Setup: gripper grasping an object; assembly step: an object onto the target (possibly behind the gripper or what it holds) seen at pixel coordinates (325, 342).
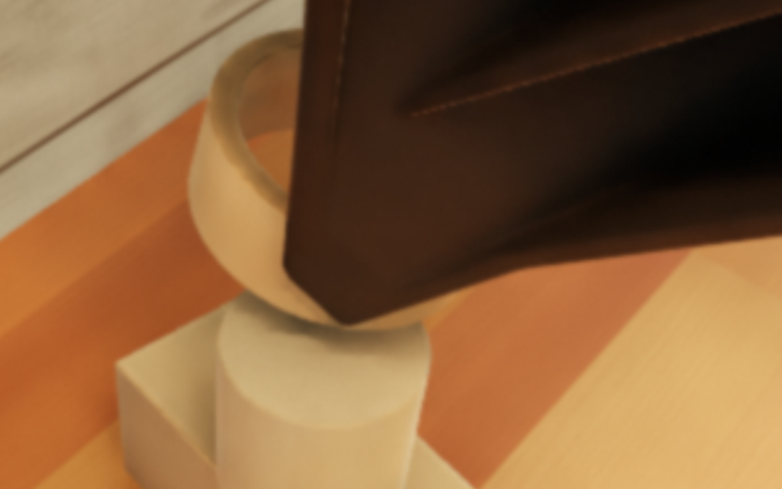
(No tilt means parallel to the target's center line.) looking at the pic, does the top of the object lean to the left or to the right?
right
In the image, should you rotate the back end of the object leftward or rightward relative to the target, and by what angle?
Leftward, 11°
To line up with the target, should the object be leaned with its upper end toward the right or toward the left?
Its upper end should be leaned toward the left.
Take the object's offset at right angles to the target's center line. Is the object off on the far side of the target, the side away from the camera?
Yes
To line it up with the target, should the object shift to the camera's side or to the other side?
the camera's side
